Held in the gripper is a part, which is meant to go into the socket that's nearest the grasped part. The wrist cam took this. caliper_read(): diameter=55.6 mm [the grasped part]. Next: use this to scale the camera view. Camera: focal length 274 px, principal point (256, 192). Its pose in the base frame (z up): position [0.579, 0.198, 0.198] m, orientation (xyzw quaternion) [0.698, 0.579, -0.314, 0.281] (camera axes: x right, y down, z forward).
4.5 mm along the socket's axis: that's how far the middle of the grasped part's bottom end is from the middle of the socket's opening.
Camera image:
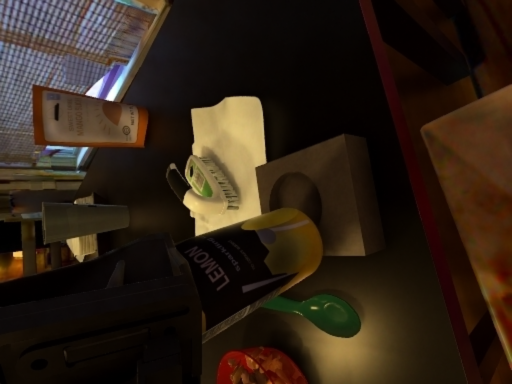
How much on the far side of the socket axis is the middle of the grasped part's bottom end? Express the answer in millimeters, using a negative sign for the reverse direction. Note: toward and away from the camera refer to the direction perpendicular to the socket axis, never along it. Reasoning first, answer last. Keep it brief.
Leading end at (298, 238), socket at (293, 206)
Gap along the axis ≈ 4.5 mm
Pushed straight in, it lands at (302, 237)
Its miss has a component of 4.0 px nearer to the camera
Scale that way ≈ 0.9 px/mm
Offset = 4.0 / 0.9 = 4.4 mm
So: -4.4

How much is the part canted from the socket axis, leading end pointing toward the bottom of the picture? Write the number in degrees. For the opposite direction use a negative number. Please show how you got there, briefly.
Leading end at (298, 238)
50 mm back along its center line: (253, 259)
If it were straight, that would be at (251, 248)
The difference has a component of 11.3 px toward the bottom of the picture
At about 1.48 px/mm, that's 11.3 / 1.48 = 7.6 mm
Its back end leans asin(7.6 / 50) = 9° that way, so its leading end points toward the top of the picture
So: -9

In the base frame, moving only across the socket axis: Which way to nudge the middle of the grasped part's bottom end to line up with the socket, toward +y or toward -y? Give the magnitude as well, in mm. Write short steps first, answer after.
Move toward the bottom of the picture ≈ -27.0 mm, along [1.00, 0.02, 0.00]
Move further from the camera ≈ 4.5 mm, along [0.02, -1.00, 0.00]
y: -27.0 × 0.02 + 4.5 × -1.0 = -5.0 mm
So: -y, 5.0 mm

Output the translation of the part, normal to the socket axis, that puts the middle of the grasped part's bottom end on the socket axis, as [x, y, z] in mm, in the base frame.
[-26.9, -5.0, 0.0]

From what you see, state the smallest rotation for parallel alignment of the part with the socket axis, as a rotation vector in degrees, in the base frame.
[1, -9, 0]

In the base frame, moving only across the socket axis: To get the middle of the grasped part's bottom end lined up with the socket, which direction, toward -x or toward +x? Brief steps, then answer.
Move toward the bottom of the picture ≈ -27.0 mm, along [1.00, 0.02, 0.00]
Move further from the camera ≈ 4.5 mm, along [0.02, -1.00, 0.00]
x: -27.0 × 1.0 + 4.5 × 0.02 = -26.9 mm
So: -x

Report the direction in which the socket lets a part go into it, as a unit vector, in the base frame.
[0.00, 0.00, -1.00]

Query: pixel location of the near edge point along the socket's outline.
(321, 200)

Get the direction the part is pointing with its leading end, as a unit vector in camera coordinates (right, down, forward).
[0.72, -0.18, 0.67]

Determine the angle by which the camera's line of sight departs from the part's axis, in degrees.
43°

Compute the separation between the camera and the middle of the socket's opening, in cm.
23.5 cm

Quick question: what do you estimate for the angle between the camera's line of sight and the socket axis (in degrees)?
42°

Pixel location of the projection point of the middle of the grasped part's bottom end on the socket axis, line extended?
(289, 206)
